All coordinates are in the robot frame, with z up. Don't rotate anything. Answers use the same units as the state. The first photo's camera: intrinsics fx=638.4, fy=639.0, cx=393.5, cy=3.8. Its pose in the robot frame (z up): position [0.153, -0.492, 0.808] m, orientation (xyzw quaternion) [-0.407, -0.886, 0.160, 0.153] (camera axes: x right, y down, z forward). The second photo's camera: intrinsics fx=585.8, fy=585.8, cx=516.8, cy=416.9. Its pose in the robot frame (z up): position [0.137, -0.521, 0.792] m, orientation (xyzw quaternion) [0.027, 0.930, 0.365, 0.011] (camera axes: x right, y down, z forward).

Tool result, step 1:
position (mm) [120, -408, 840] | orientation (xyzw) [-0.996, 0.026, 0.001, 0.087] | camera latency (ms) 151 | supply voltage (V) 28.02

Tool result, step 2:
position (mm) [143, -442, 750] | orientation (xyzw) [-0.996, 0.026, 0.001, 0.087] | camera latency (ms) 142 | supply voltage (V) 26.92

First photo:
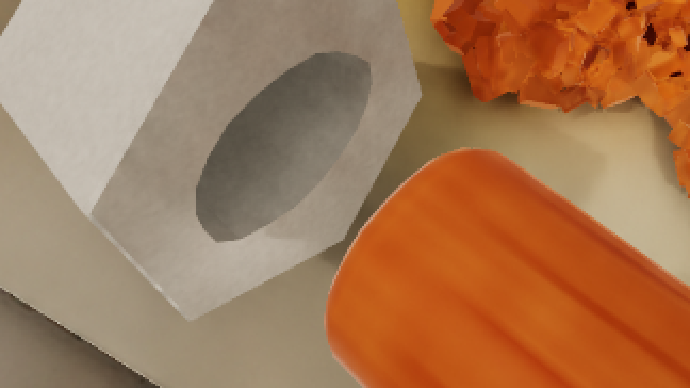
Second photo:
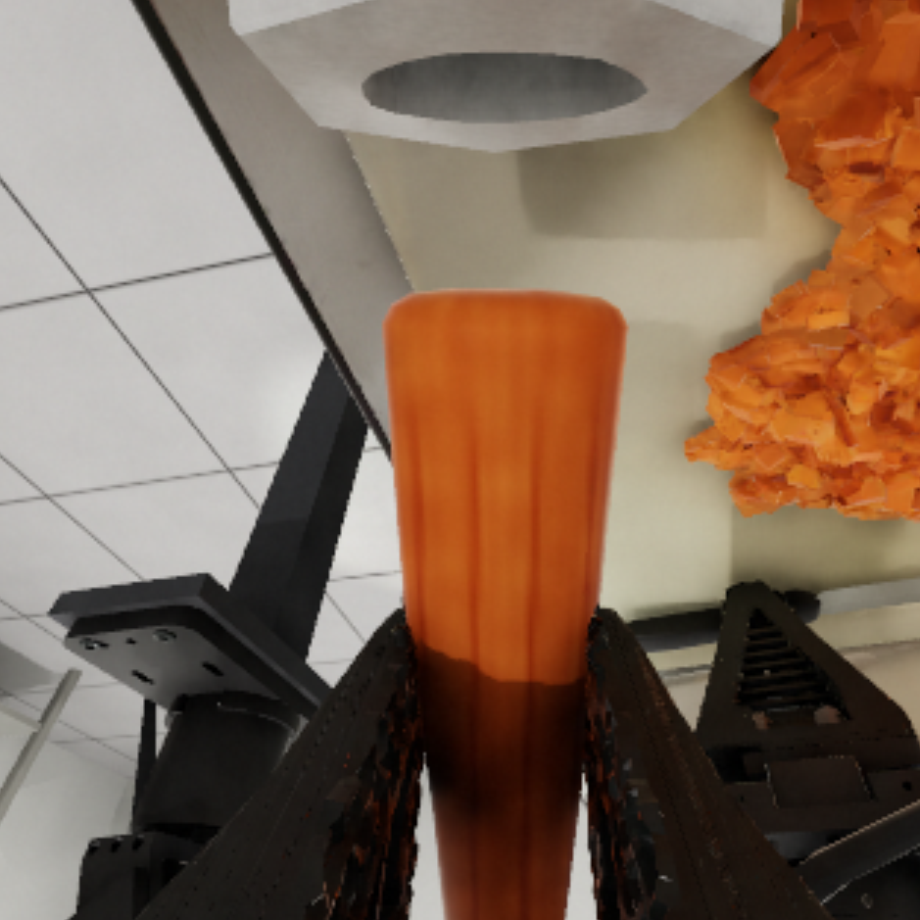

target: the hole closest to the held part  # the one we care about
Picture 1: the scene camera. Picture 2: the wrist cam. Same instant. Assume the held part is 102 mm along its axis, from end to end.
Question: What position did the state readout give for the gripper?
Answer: [143, -442, 750]
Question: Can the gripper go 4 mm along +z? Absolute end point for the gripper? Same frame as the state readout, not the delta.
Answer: [143, -442, 754]
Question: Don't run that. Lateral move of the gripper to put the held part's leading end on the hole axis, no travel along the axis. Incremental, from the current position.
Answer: [-1, 0, 0]
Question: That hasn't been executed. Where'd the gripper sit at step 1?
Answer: [120, -408, 840]
